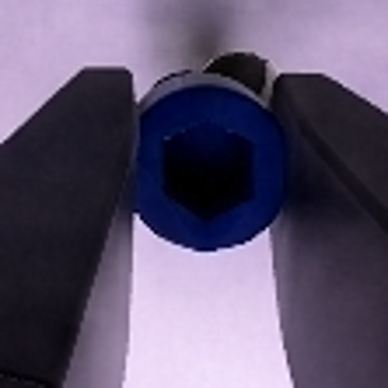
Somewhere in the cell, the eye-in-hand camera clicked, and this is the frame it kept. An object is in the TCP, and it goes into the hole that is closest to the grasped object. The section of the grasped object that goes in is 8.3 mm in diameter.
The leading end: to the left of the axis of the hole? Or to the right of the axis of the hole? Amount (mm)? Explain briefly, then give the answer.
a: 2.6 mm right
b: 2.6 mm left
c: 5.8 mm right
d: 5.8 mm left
Leading end at (185,113), hole at (239,97)
Gap along the axis ≈ 5.3 mm
Pushed straight in, it lands at (181,102)
Its miss has a component of 57.7 px to the left
Scale that way ≈ 10.03 px/mm
Offset = 57.7 / 10.03 = 5.8 mm
Answer: d
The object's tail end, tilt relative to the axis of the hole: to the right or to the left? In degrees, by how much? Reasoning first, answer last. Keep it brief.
Leading end at (185,113)
20 mm back along its center line: (198,149)
If it were straight, that would be at (201,164)
The difference has a component of 2.9 px to the left
At about 12.33 px/mm, that's 2.9 / 12.33 = 0.2 mm
Its tail end leans asin(0.2 / 20) = 1° that way, so its leading end points to the right
Answer: 1° left
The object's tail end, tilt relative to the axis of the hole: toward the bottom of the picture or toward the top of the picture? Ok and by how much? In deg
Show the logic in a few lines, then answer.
Leading end at (185,113)
20 mm back along its center line: (198,149)
If it were straight, that would be at (201,164)
The difference has a component of 14.6 px toward the top of the picture
At about 12.02 px/mm, that's 14.6 / 12.02 = 1.2 mm
Its tail end leans asin(1.2 / 20) = 3° that way, so its leading end points toward the bottom of the picture
Answer: 3° up
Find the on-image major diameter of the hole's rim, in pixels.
91
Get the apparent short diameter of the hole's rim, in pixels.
87
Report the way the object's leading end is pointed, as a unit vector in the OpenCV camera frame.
[0.02, -0.09, 1.00]
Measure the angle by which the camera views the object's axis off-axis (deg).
9
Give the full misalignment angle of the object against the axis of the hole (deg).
4
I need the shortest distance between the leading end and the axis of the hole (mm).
5.8
